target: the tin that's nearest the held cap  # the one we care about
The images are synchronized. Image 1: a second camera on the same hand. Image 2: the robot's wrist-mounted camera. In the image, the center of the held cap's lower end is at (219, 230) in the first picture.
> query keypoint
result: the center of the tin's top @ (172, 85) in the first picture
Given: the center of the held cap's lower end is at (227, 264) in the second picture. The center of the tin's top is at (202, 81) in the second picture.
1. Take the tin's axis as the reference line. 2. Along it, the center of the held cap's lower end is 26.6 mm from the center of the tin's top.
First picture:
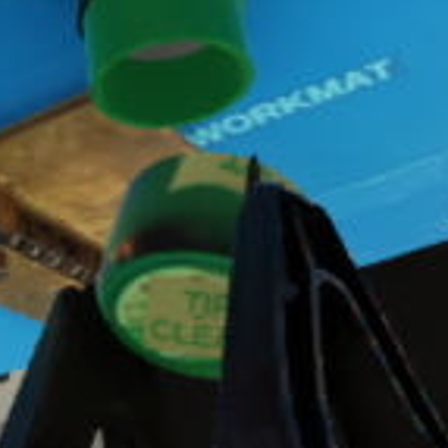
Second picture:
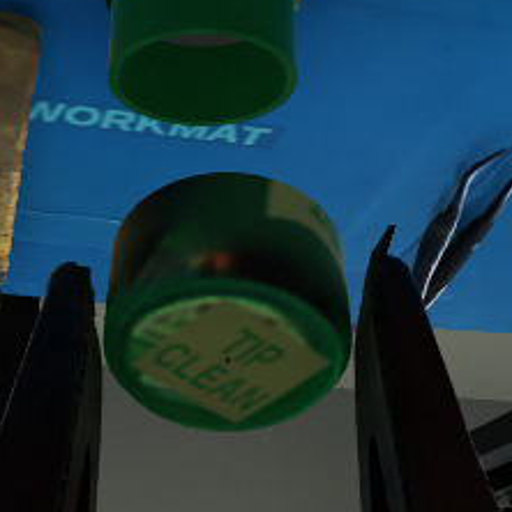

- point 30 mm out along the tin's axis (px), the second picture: (201, 285)
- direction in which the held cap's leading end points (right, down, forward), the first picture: [0.18, -0.69, 0.70]
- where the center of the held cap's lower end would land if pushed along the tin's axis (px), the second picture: (226, 86)

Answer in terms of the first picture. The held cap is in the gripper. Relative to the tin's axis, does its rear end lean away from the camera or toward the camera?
toward

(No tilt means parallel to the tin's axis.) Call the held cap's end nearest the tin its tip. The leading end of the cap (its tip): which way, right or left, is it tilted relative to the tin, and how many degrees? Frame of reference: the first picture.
Right, 16°

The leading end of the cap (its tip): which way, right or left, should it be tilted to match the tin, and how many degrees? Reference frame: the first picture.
Left, 16°
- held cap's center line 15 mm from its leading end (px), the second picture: (227, 347)
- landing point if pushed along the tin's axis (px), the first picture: (194, 79)
